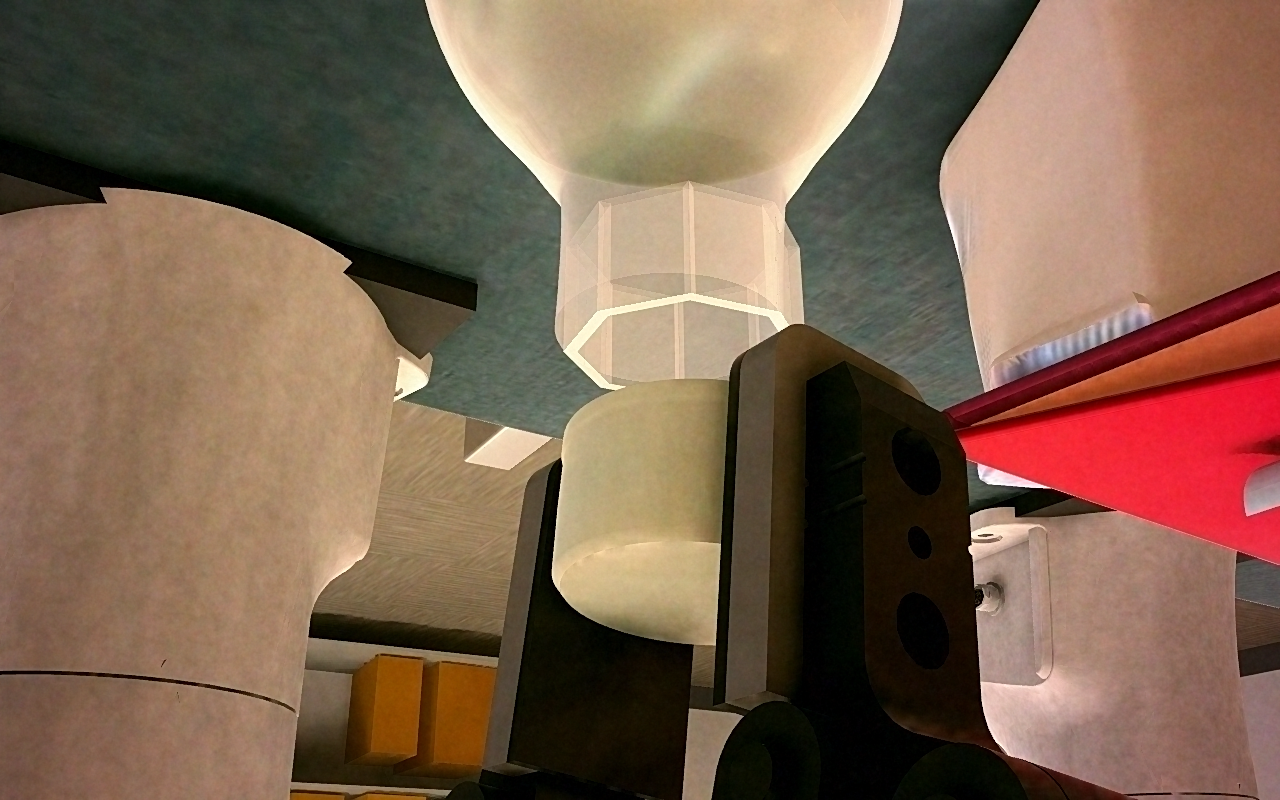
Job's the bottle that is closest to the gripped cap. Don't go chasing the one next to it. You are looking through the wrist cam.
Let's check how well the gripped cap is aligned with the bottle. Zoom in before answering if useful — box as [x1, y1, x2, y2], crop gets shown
[430, 210, 980, 760]
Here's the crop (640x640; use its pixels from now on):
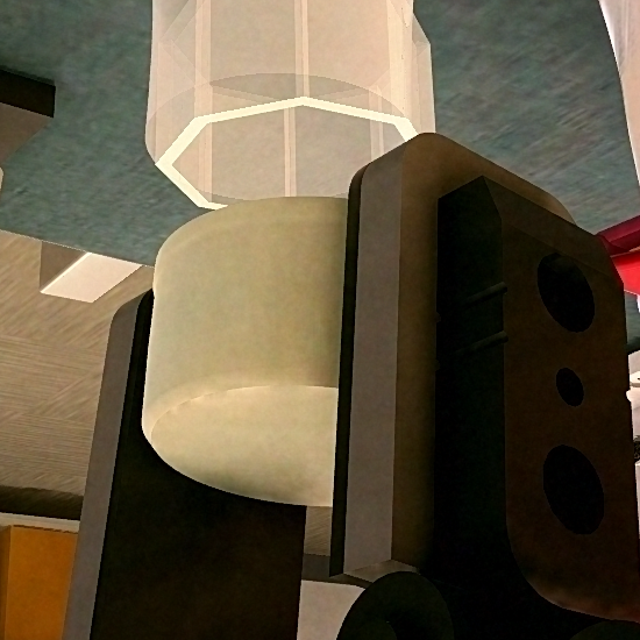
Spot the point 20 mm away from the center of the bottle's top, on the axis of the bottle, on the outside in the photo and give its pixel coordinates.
[300, 370]
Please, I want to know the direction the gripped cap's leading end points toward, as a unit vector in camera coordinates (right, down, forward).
[0.08, -0.86, 0.50]
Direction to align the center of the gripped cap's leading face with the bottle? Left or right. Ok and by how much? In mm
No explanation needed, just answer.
left, 2.0 mm
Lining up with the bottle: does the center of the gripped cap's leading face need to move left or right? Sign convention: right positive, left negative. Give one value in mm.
-2.0
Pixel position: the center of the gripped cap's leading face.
[320, 283]
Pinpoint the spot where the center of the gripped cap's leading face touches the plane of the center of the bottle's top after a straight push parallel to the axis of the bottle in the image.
[318, 196]
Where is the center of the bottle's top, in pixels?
[296, 165]
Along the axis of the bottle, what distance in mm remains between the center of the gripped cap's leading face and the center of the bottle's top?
9.2 mm
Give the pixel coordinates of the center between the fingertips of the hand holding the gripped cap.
[329, 315]
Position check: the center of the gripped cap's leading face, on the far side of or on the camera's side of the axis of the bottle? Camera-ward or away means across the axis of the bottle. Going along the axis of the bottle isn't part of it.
far side
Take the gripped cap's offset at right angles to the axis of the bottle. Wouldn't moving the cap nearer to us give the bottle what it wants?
Yes
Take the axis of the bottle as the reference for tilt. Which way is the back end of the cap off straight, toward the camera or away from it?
Toward the camera, by 7°.
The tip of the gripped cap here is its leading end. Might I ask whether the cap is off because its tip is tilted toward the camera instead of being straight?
No
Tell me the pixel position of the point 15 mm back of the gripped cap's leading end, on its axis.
[312, 430]
